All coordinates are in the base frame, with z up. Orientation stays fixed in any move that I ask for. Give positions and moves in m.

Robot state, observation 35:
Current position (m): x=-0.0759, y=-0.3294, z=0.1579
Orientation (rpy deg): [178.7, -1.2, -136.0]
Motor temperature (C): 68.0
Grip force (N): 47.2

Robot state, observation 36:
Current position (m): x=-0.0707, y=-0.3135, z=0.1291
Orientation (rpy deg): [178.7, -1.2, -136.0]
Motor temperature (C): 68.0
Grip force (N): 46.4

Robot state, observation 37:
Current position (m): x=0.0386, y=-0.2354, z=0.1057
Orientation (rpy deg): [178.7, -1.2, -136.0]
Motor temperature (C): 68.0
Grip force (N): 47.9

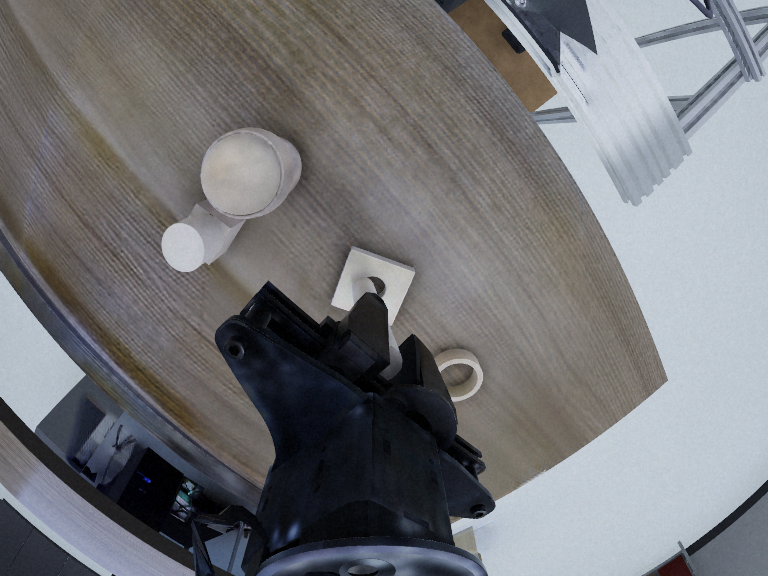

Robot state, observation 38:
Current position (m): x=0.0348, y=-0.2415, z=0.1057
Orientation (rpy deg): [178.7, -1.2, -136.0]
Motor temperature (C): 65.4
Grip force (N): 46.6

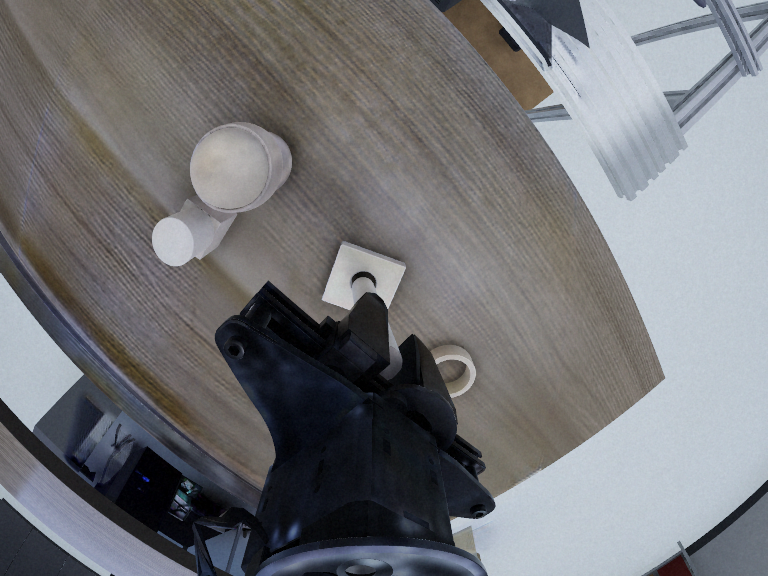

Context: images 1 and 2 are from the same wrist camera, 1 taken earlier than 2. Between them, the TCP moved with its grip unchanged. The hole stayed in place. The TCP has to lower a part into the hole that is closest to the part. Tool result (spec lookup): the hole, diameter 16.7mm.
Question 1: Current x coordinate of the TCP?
0.0348 m
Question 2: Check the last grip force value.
46.6 N
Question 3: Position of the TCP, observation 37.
x=0.0386, y=-0.2354, z=0.1057
